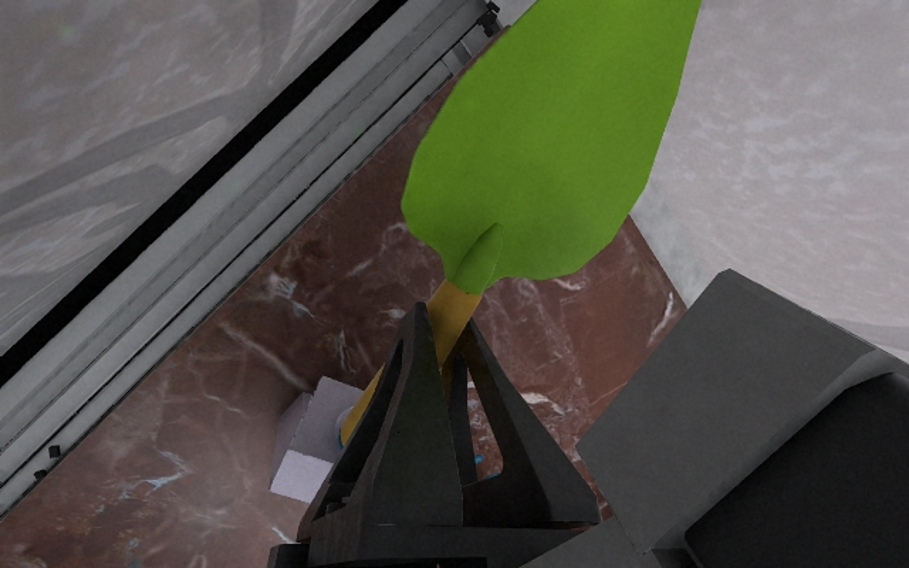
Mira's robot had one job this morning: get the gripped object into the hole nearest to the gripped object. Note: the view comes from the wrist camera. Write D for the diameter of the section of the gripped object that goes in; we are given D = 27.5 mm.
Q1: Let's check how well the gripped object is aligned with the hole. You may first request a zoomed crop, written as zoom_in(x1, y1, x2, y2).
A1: zoom_in(270, 288, 550, 568)
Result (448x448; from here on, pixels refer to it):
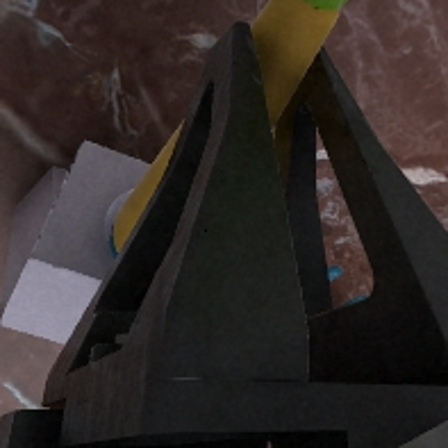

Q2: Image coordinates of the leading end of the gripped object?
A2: x=151, y=243

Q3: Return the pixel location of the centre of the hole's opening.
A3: x=149, y=227

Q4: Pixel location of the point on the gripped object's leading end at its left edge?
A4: x=109, y=233

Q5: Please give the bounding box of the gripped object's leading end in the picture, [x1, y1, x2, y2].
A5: [108, 205, 192, 286]

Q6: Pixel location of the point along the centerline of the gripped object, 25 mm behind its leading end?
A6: x=182, y=196

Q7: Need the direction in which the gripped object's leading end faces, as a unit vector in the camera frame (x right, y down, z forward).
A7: [-0.46, 0.74, 0.49]

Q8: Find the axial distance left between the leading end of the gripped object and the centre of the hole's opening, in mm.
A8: 7.2 mm

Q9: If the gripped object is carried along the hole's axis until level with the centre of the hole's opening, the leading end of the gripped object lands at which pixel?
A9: x=144, y=254

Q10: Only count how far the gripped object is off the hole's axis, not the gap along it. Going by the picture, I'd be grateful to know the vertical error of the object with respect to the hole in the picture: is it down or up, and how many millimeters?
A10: Down, 8.8 mm

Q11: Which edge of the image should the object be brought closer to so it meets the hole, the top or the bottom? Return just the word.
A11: top

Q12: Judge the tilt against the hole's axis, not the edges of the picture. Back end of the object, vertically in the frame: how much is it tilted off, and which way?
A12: 5.7°, up

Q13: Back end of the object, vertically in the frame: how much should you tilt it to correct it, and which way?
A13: 5.7°, down
